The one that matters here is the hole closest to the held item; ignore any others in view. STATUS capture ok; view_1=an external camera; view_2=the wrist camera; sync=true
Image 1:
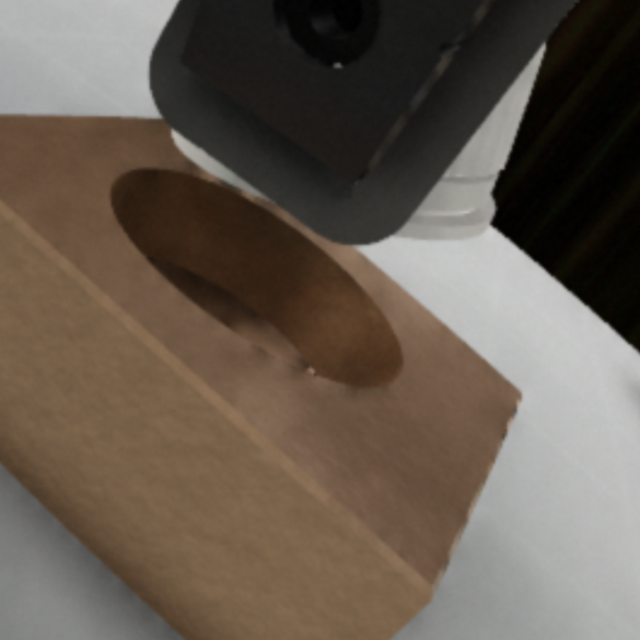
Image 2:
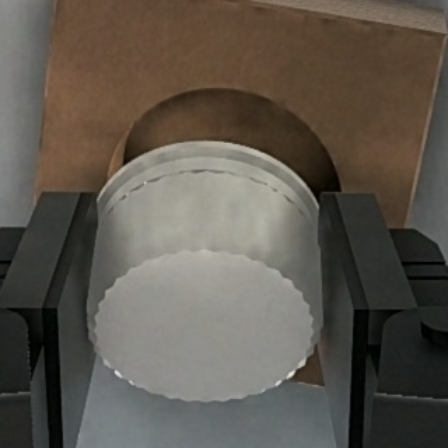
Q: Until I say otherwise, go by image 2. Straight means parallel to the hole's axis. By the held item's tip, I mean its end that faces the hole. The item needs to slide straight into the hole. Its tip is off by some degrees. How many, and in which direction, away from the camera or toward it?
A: 14 degrees, toward the camera.
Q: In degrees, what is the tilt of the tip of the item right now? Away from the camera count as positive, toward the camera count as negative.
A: -14°
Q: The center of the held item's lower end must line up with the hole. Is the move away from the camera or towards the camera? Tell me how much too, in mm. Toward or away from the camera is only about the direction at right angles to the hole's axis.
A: 0.4 mm towards
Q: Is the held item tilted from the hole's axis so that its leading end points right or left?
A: left
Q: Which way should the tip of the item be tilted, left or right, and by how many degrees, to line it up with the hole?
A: Right, 13 degrees
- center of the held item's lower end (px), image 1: [333, 165]
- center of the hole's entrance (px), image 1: [263, 265]
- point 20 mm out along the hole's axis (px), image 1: [383, 101]
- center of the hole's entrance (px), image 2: [223, 202]
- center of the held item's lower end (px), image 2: [207, 235]
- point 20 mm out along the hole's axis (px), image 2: [202, 256]
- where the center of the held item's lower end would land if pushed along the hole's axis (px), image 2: [220, 204]
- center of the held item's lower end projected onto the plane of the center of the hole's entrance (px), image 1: [262, 263]
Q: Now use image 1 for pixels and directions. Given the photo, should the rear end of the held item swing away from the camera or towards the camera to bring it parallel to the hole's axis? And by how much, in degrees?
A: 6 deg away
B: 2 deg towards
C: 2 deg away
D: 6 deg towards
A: A
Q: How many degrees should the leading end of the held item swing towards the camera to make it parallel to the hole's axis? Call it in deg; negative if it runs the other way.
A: 6
